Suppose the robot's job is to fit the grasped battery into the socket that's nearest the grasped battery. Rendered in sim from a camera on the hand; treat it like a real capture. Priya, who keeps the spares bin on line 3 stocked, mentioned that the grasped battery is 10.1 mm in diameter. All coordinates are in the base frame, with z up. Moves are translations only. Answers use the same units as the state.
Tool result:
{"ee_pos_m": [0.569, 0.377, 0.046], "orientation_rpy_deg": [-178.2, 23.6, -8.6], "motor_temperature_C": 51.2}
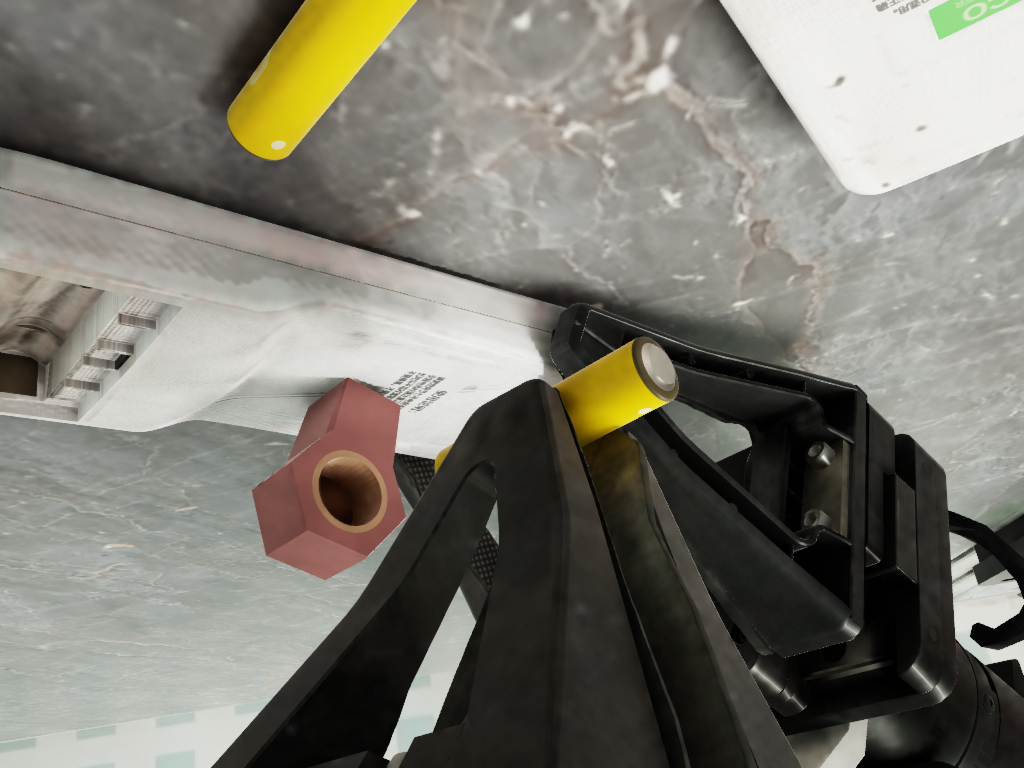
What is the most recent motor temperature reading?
51.2 C
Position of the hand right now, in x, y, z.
[0.569, 0.377, 0.046]
